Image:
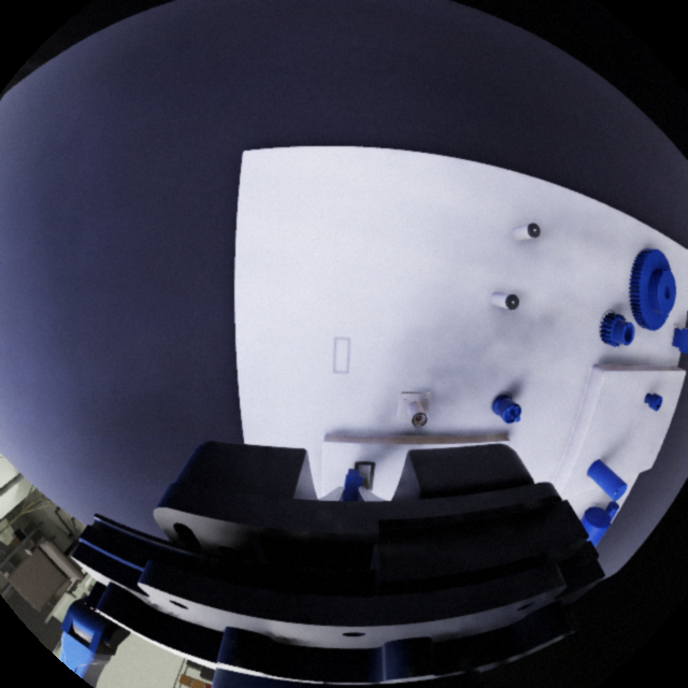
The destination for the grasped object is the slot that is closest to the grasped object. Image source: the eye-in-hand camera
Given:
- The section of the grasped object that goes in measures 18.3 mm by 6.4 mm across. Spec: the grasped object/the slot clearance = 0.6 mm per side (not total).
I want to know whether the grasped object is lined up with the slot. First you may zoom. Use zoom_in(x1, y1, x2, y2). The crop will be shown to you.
zoom_in(300, 430, 410, 540)
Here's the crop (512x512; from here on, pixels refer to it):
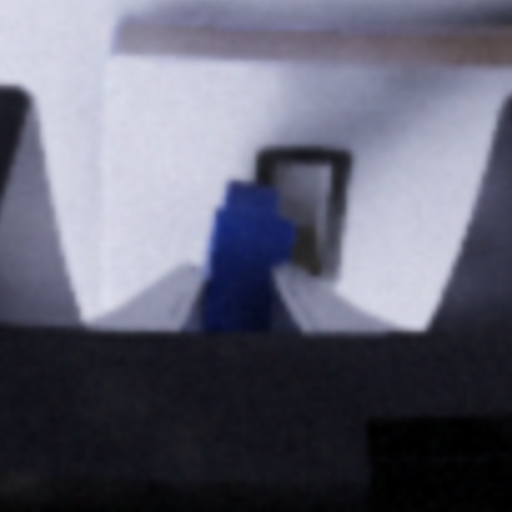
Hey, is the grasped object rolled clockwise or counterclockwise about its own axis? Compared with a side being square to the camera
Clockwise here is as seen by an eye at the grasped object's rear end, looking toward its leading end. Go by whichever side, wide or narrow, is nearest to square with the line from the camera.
Clockwise
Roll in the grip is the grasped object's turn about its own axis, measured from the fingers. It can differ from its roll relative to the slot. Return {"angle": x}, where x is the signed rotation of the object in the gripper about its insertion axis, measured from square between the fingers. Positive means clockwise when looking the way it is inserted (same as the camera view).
{"angle": 10.2}
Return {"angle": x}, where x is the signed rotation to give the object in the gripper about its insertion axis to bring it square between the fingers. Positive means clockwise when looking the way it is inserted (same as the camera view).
{"angle": -10.2}
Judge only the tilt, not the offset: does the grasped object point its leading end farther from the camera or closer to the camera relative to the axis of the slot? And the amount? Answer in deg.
Farther, 7.9°
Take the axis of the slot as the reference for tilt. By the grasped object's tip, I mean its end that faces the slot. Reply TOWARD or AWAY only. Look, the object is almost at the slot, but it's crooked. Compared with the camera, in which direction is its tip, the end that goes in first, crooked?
AWAY
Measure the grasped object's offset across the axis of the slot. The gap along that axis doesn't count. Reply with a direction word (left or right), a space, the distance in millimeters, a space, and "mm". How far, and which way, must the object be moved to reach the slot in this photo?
right 7.6 mm
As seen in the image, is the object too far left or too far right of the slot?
Too far left
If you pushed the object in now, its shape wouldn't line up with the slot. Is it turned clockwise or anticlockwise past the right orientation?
It's turned clockwise past it.
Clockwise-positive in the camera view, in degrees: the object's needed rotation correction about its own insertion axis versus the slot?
-7.7°
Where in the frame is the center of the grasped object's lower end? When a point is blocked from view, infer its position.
(238, 242)
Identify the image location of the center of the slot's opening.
(297, 221)
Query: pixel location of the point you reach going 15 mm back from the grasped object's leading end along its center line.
(236, 309)
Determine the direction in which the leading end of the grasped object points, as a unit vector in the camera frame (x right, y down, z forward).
[0.04, -0.10, 0.99]
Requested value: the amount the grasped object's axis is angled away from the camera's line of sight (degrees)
32.6°
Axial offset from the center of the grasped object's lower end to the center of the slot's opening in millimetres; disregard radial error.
4.7 mm
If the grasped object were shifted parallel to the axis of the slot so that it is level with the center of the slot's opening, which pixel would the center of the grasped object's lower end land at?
(238, 219)
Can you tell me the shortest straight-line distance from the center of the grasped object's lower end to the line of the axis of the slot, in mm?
7.6 mm
